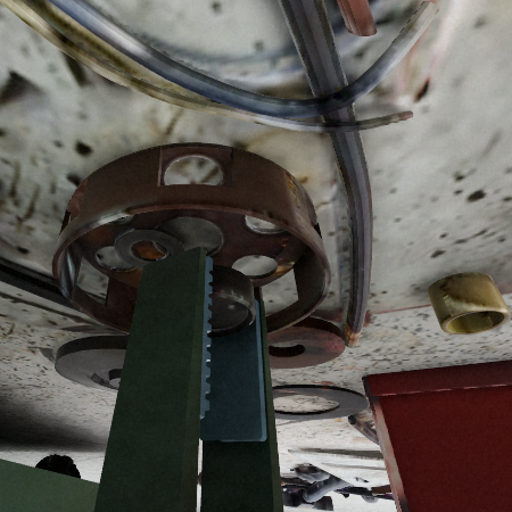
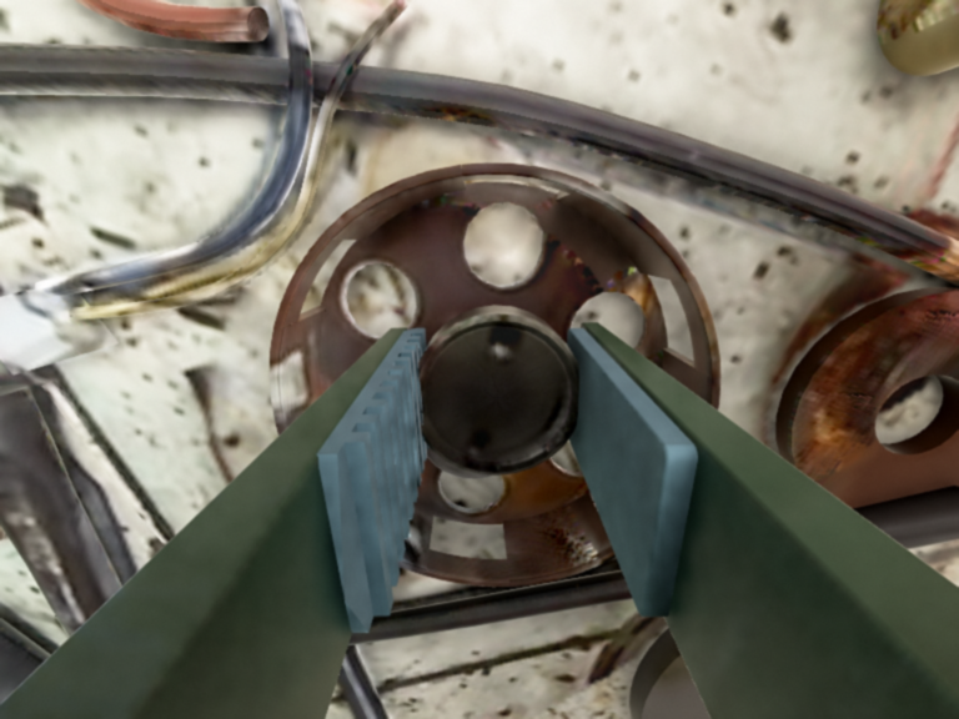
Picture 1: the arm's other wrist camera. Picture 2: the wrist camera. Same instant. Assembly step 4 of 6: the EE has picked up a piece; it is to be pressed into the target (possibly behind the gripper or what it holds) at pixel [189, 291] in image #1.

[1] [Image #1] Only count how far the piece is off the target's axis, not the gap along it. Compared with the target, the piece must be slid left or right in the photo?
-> Left
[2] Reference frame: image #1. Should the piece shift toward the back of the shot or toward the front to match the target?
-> Toward the back
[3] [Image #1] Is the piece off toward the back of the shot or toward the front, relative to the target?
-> Toward the front
